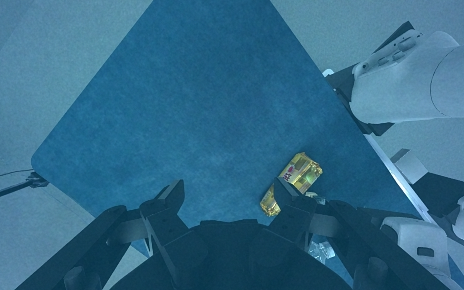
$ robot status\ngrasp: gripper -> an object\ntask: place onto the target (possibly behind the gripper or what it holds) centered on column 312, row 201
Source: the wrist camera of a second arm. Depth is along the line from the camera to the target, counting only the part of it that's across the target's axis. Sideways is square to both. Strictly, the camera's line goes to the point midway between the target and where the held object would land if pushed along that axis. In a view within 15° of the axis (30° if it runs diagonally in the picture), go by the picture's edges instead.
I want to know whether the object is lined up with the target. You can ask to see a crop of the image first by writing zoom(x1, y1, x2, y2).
zoom(270, 160, 370, 260)
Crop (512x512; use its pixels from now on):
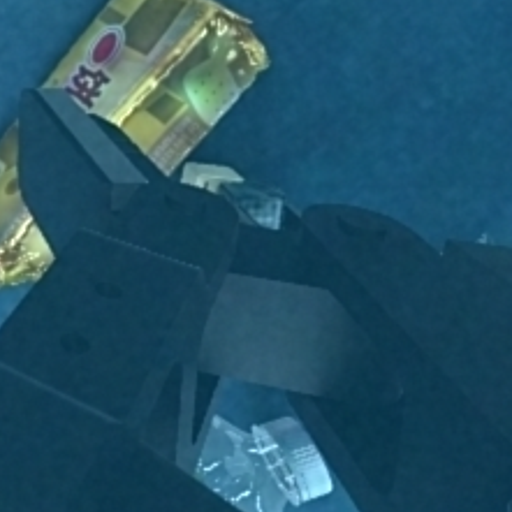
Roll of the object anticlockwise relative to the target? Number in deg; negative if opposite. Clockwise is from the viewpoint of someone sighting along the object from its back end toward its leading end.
10
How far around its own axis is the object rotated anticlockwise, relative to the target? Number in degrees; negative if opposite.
10
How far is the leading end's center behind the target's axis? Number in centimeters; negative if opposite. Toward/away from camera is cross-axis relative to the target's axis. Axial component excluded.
0.7
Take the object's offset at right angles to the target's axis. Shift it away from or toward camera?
Toward
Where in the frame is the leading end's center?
(241, 210)
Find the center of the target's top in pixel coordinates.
(215, 212)
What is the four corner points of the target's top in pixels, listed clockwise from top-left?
(200, 175), (247, 181), (229, 249), (183, 244)
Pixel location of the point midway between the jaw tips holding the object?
(253, 222)
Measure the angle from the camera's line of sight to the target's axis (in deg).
41°
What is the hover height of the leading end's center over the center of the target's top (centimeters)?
0.3 cm
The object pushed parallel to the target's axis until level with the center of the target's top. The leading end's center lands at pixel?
(238, 208)
